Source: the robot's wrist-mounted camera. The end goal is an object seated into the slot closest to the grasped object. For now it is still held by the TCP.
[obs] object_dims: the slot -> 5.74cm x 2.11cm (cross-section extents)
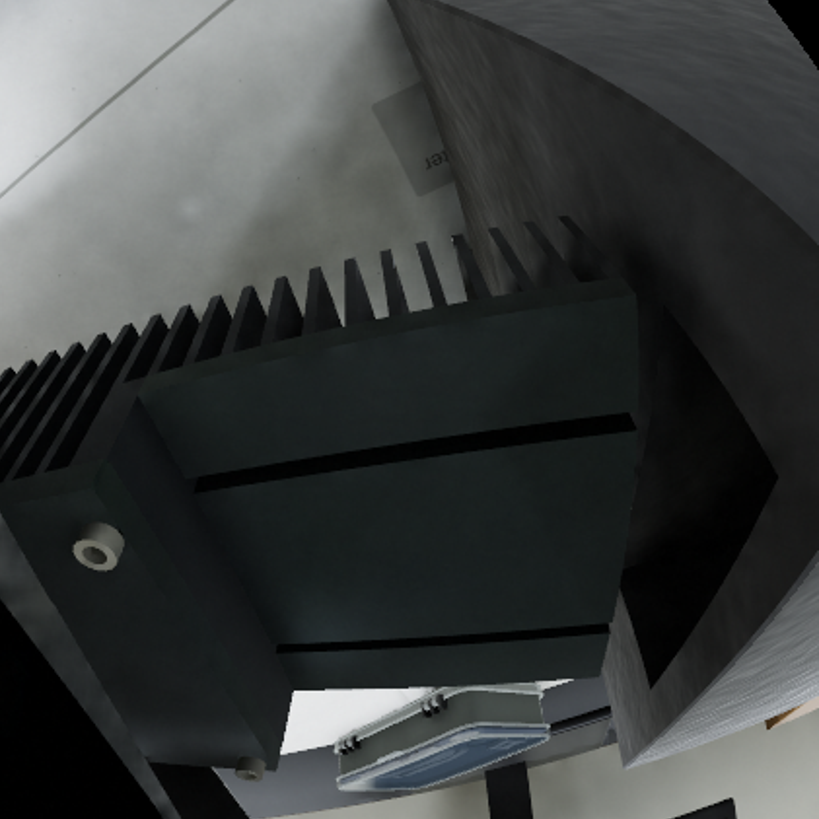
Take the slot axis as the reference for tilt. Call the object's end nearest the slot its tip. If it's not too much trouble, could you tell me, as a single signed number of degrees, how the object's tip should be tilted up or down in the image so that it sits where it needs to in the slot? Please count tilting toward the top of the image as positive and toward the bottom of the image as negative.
+10°

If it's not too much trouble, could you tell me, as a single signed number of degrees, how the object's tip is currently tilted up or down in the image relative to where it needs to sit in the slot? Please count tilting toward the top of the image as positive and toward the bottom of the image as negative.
-10°

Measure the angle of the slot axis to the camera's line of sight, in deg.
67°

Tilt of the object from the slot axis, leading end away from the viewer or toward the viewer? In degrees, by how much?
toward, 5°

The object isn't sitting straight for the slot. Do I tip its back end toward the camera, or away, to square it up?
Toward

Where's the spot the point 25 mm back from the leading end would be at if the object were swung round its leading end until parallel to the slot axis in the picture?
[424, 532]

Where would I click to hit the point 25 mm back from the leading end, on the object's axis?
[418, 498]

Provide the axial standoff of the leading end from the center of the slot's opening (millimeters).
7.7 mm

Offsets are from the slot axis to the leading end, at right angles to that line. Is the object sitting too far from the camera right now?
No

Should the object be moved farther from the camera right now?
Yes

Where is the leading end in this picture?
[607, 475]

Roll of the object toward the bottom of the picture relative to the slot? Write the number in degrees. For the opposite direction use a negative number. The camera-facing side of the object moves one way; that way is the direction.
-14

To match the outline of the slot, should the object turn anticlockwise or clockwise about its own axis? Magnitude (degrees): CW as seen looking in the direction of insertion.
clockwise, 14°

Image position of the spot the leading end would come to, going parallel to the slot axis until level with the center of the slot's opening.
[658, 458]

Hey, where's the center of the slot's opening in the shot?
[671, 541]
